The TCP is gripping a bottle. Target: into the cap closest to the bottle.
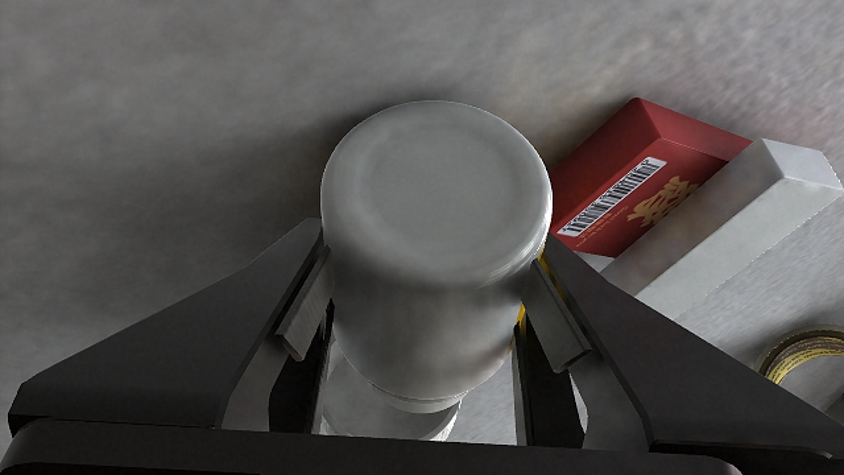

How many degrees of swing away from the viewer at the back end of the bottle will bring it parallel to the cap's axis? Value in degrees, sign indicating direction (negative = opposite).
-1
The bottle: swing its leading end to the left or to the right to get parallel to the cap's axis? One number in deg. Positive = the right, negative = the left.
0
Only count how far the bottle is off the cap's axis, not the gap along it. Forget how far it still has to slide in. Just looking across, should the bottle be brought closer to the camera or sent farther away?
closer
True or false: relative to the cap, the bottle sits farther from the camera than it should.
True
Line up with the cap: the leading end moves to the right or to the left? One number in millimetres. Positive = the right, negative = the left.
-6.4
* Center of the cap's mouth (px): (389, 378)
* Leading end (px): (420, 358)
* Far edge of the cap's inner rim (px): (394, 316)
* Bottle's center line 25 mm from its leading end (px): (426, 301)
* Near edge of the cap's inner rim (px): (383, 445)
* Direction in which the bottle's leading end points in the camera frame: [-0.04, 0.54, 0.84]
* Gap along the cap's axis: 6.4 mm
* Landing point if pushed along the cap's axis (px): (419, 370)
